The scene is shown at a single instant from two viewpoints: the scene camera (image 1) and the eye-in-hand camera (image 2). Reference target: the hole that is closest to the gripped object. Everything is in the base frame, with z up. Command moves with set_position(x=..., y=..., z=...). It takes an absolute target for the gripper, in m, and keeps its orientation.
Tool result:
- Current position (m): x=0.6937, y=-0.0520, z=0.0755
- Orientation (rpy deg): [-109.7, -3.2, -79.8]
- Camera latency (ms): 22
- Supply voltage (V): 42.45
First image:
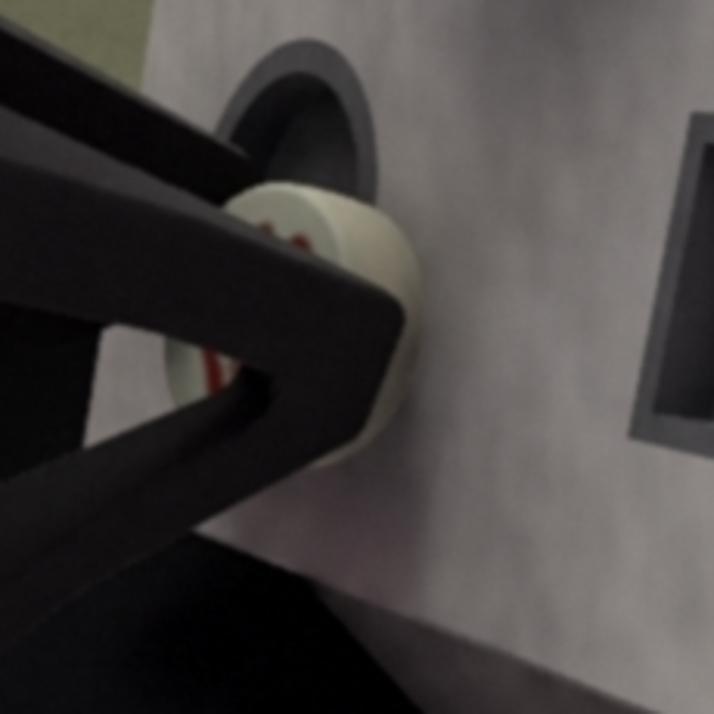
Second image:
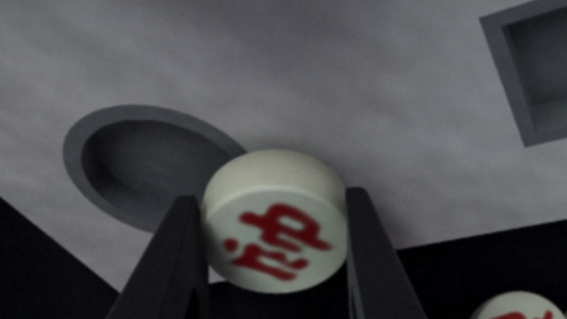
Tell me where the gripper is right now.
x=0.6937, y=-0.0520, z=0.0755
